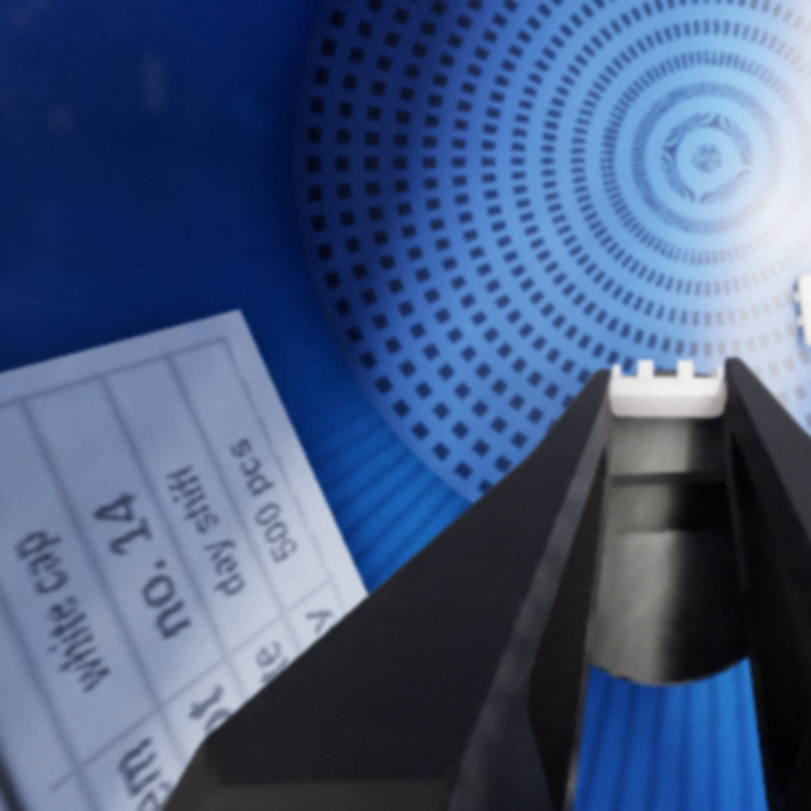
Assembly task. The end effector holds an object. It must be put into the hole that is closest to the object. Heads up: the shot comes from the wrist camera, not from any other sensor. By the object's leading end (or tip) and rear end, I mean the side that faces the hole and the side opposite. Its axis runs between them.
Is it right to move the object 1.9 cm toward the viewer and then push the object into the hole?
Not yet. Twist the object 3° anticlockwise, as seen from its rear end. Then make that move, and guide it straight in.
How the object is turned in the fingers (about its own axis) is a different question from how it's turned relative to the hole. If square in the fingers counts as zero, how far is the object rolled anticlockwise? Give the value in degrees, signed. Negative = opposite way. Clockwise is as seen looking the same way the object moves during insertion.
-1
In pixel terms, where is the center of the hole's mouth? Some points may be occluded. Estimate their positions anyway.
[668, 500]
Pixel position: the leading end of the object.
[667, 404]
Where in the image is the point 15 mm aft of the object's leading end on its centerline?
[667, 376]
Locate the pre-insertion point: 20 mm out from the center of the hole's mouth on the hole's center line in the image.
[670, 473]
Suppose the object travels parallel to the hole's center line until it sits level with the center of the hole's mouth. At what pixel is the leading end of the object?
[667, 405]
